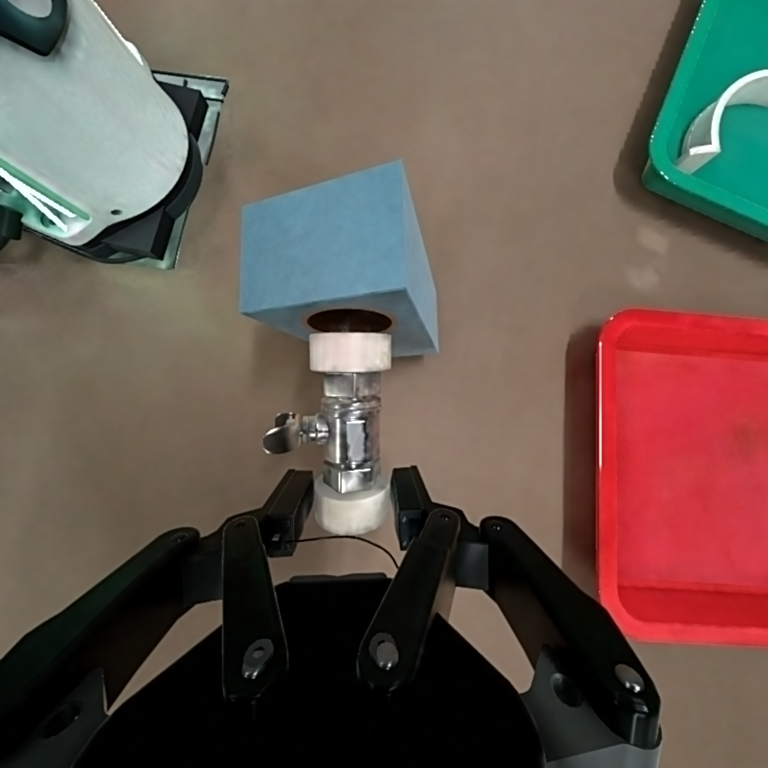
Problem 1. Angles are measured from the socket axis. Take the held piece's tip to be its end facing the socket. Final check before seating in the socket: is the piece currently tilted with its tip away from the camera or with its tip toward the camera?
It is tilted with its tip 12.3° toward the camera.
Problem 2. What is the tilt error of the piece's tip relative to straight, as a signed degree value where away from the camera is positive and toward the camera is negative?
-12.3°
